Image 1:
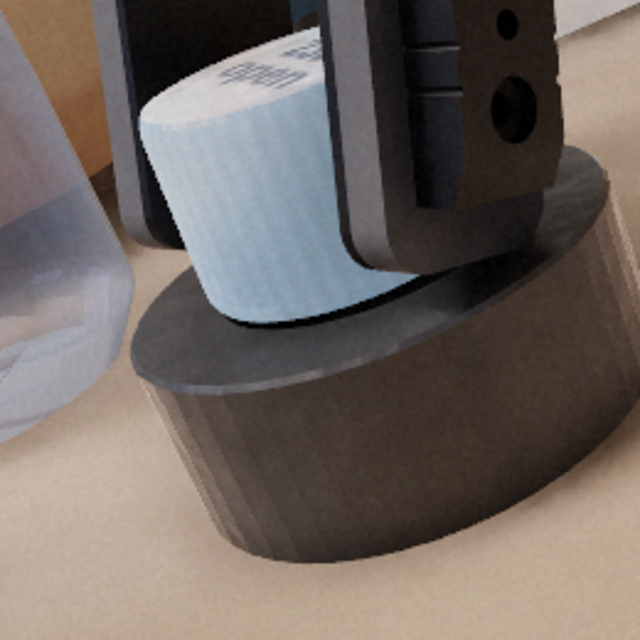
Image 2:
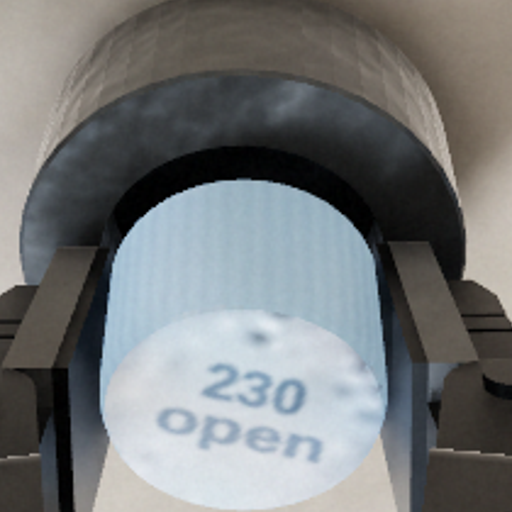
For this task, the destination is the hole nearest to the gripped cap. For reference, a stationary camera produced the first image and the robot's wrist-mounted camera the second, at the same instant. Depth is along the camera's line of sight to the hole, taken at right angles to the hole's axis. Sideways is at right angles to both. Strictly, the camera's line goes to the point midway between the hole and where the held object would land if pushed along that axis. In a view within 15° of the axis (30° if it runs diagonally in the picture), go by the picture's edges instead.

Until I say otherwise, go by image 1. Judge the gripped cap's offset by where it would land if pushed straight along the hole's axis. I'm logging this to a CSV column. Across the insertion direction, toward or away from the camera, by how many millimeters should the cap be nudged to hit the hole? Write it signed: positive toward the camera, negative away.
-1

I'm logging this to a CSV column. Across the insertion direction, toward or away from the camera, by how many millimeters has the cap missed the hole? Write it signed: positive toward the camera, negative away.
1

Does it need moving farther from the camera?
Yes.

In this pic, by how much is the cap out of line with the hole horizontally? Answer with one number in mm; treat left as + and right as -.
+2 mm
